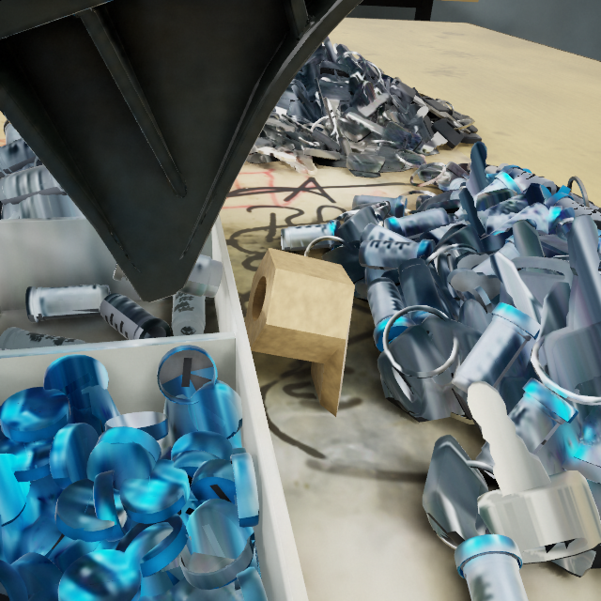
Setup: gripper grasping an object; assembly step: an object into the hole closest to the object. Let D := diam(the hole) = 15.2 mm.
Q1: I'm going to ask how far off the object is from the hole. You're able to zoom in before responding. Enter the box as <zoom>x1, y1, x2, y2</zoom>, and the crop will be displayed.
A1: <zoom>180, 220, 320, 360</zoom>
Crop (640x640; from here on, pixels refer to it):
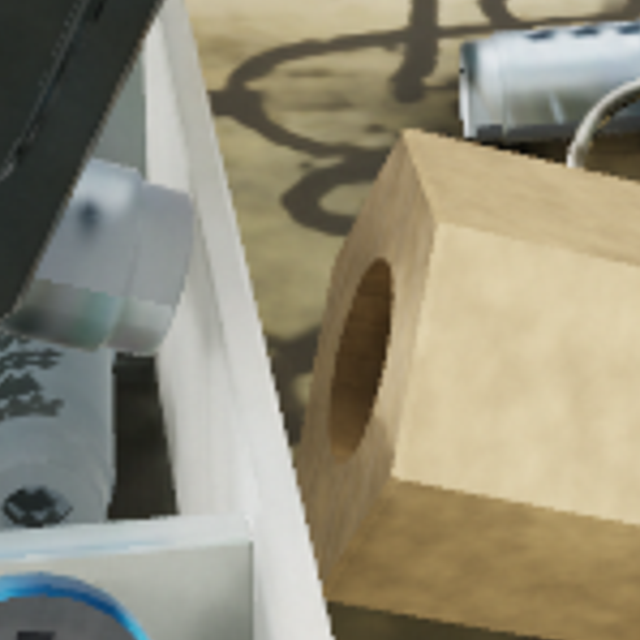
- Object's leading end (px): (170, 275)
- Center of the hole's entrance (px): (359, 360)
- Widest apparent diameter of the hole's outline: 212 px
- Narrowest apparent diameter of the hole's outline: 50 px
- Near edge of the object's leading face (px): (187, 278)
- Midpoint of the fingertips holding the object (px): (37, 230)
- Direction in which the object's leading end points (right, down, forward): [0.91, 0.23, 0.35]
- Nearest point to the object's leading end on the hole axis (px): (152, 317)
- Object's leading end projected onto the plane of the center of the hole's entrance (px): (381, 320)
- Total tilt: 3 degrees
